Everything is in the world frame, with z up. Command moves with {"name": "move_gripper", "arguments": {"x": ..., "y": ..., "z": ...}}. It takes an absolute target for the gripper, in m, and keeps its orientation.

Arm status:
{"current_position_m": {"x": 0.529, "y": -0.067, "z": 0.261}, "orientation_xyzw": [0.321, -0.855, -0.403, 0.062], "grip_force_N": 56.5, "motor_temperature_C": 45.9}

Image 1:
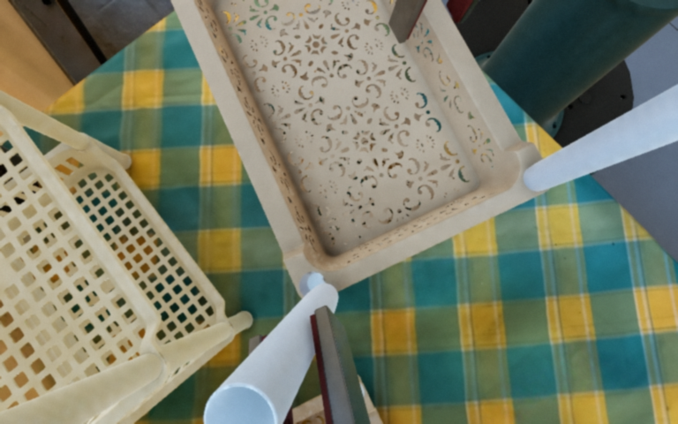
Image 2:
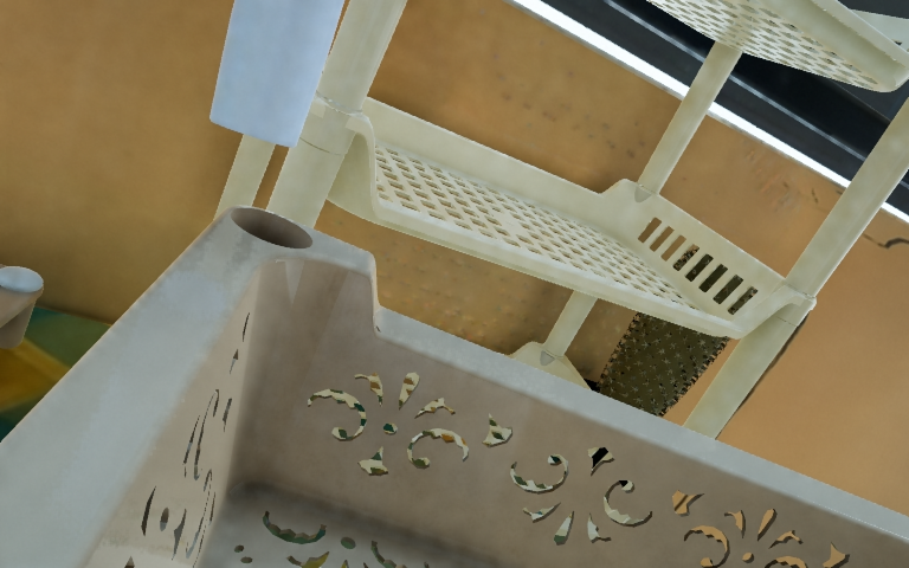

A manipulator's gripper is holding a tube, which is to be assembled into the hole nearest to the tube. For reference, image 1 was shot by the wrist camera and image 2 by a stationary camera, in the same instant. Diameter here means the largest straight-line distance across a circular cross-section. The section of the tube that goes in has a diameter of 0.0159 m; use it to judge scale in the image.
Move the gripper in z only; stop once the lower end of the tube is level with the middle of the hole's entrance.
{"name": "move_gripper", "arguments": {"x": 0.529, "y": -0.067, "z": 0.244}}
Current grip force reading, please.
56.5 N
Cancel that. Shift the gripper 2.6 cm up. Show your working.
Now at {"x": 0.529, "y": -0.067, "z": 0.261}
Move by {"x": 0.000, "y": 0.000, "z": 0.026}
x: 0.529 + 0.000 = 0.529
y: -0.067 + 0.000 = -0.067
z: 0.261 + 0.026 = 0.287
So: {"name": "move_gripper", "arguments": {"x": 0.529, "y": -0.067, "z": 0.287}}
